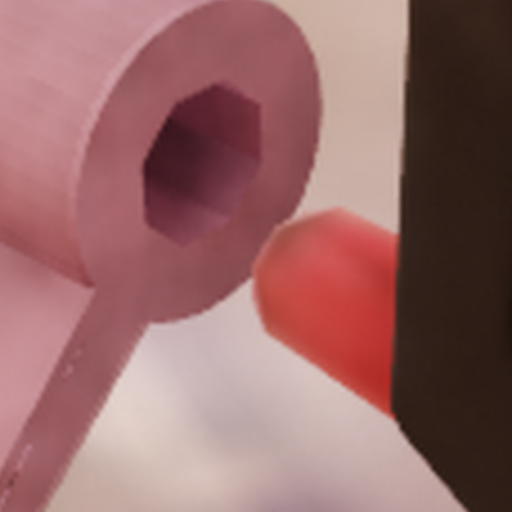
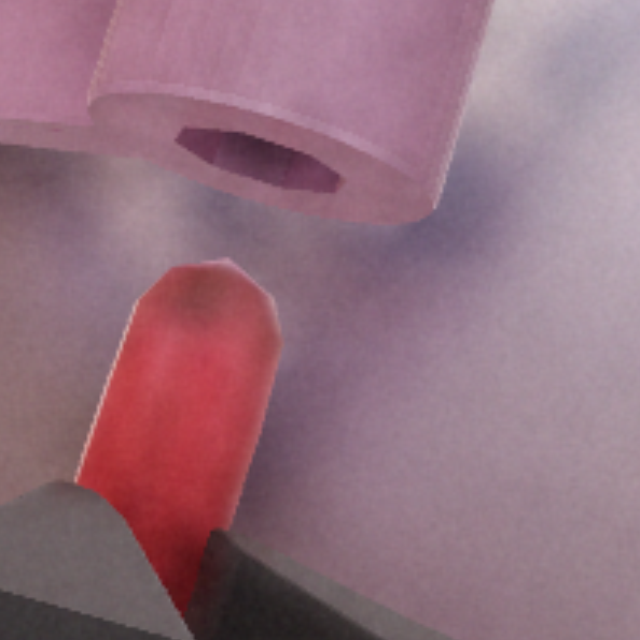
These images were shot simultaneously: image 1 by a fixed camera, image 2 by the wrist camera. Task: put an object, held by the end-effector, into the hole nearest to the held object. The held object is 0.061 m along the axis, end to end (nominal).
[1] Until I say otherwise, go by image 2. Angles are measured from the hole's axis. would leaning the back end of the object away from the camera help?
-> no
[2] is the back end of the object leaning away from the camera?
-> yes
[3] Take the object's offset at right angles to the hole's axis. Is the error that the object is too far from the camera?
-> Yes
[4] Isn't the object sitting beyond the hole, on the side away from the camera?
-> Yes
